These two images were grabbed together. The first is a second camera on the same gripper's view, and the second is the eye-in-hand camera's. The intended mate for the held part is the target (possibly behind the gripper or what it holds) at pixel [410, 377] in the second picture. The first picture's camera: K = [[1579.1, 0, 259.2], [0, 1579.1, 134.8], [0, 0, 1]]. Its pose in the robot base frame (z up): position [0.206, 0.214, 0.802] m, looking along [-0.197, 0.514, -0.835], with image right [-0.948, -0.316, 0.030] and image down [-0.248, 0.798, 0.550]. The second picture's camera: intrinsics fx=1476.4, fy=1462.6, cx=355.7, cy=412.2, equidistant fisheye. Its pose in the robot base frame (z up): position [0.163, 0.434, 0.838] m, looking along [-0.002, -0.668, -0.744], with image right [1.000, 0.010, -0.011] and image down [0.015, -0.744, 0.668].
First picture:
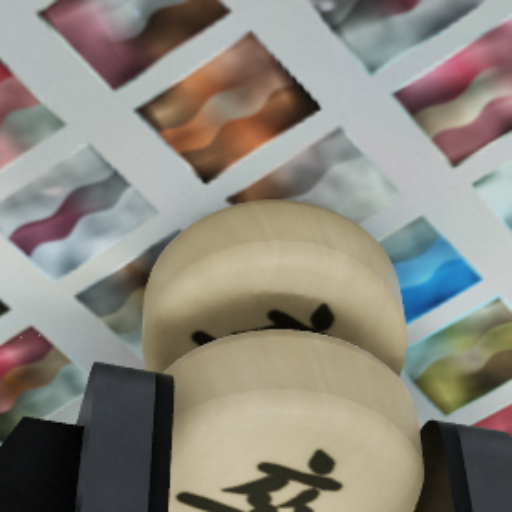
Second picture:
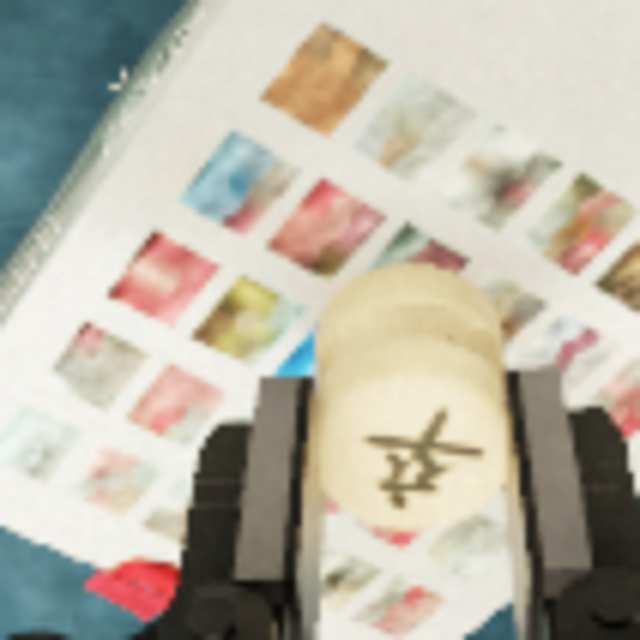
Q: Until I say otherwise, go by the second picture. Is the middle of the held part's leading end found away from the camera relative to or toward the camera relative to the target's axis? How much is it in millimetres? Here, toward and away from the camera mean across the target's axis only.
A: Toward, 1 mm
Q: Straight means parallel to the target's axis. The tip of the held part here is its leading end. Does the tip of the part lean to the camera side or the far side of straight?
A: It leans to the far side, by 5°.
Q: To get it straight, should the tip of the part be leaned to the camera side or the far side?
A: Lean it 5° to the camera side.
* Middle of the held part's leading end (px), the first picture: (277, 419)
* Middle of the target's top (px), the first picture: (275, 360)
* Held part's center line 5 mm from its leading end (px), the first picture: (278, 462)
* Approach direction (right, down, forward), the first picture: [-0.03, -0.55, 0.83]
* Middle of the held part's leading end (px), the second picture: (411, 411)
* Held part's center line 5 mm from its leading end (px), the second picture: (411, 435)
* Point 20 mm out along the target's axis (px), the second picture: (413, 482)
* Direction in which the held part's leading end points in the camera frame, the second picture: [0.02, -0.60, 0.80]
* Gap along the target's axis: 7 mm
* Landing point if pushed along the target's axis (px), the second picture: (410, 374)
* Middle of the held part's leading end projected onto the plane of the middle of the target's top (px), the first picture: (274, 364)
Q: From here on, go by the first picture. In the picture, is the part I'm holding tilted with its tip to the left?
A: No
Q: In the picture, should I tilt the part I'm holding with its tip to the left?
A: Yes
